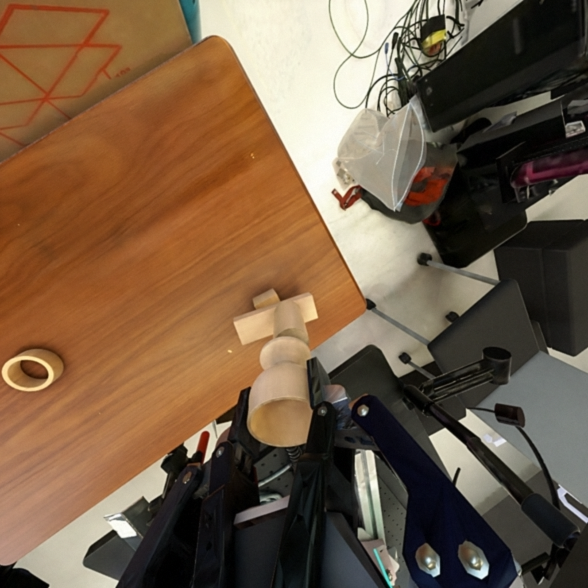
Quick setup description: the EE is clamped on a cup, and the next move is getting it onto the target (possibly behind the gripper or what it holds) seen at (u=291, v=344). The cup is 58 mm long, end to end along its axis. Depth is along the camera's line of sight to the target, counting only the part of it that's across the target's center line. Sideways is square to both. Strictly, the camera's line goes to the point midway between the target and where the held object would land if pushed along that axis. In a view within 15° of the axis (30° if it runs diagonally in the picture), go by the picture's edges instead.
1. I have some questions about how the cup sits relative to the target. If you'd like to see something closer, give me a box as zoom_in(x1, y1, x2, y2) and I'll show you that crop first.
zoom_in(220, 290, 380, 450)
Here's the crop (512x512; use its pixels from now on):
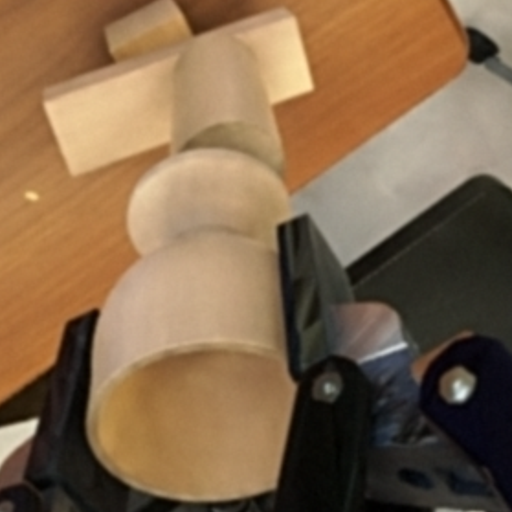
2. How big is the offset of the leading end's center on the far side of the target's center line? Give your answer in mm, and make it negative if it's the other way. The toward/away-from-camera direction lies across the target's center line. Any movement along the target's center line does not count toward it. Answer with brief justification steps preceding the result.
Leading end at [209, 210], target at [229, 175]
Gap along the axis ≈ 5.6 mm
Pushed straight on, it lands at [205, 199]
Its miss has a component of 11.7 px away from the camera
Scale that way ≈ 3.3 px/mm
Offset = 11.7 / 3.3 = 3.5 mm
=> 3.5
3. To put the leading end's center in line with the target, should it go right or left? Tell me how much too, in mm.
Right, 8.2 mm
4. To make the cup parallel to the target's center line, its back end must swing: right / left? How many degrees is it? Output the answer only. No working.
Right, 14°
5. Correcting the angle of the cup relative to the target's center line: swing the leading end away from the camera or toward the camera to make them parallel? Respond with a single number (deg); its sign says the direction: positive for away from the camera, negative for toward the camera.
6
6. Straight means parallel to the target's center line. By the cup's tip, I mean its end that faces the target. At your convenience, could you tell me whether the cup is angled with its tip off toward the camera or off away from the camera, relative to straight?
Toward
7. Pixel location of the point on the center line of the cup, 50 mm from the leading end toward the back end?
[213, 391]
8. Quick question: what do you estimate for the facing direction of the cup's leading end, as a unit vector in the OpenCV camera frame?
[-0.05, -0.44, 0.89]
